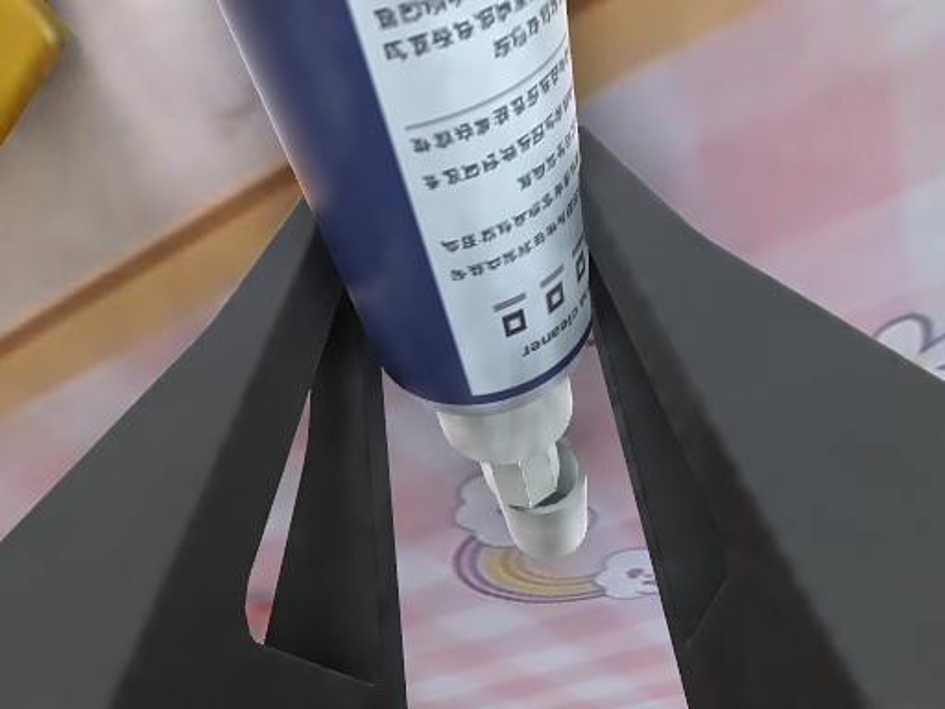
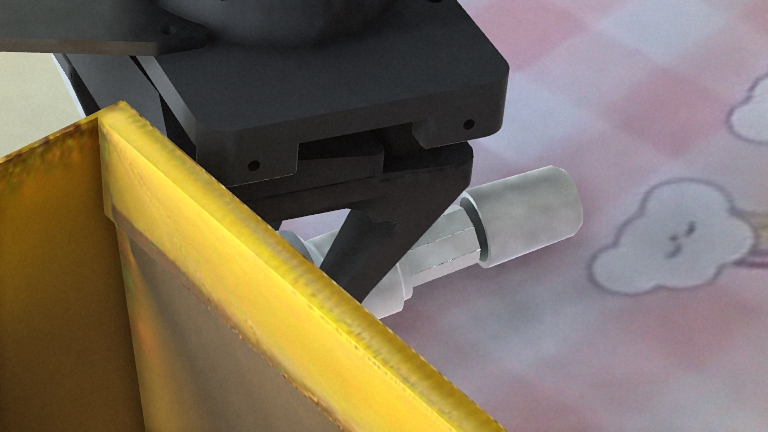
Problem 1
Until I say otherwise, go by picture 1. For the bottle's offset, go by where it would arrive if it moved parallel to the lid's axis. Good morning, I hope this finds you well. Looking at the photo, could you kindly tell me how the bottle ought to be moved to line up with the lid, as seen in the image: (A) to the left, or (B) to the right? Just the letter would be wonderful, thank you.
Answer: B
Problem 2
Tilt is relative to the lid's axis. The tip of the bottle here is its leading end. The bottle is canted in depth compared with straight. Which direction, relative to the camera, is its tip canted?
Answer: Toward the camera
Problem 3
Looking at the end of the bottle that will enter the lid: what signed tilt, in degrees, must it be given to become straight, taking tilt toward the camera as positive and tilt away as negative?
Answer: -2°
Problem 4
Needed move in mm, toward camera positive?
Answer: -2 mm
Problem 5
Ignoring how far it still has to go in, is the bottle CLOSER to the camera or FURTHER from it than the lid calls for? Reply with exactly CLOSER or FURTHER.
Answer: CLOSER
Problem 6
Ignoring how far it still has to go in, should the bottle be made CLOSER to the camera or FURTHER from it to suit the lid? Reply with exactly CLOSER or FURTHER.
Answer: FURTHER
